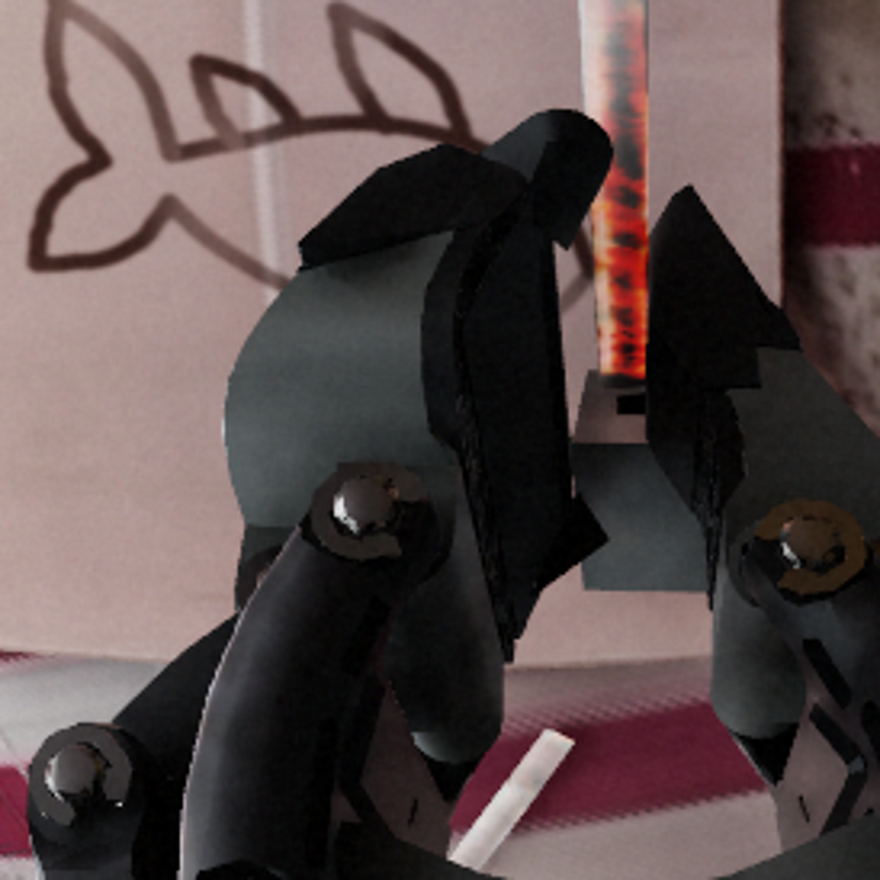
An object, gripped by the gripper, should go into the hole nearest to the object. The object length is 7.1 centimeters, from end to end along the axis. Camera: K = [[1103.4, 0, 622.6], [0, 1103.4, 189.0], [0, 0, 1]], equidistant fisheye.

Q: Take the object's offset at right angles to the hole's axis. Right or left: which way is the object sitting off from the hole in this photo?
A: left
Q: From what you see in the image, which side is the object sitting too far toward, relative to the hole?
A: The left
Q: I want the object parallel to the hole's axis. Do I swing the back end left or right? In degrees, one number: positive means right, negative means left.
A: -1
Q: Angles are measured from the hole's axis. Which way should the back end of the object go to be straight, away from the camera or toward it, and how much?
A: Away from the camera, 20 degrees.
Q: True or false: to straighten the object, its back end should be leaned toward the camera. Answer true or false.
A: false
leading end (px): [623, 385]
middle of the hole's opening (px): [651, 403]
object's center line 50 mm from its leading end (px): [614, 82]
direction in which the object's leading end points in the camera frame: [0.02, 0.74, 0.68]
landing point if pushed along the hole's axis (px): [624, 395]
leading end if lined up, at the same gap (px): [650, 394]
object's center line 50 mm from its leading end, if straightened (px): [604, 13]
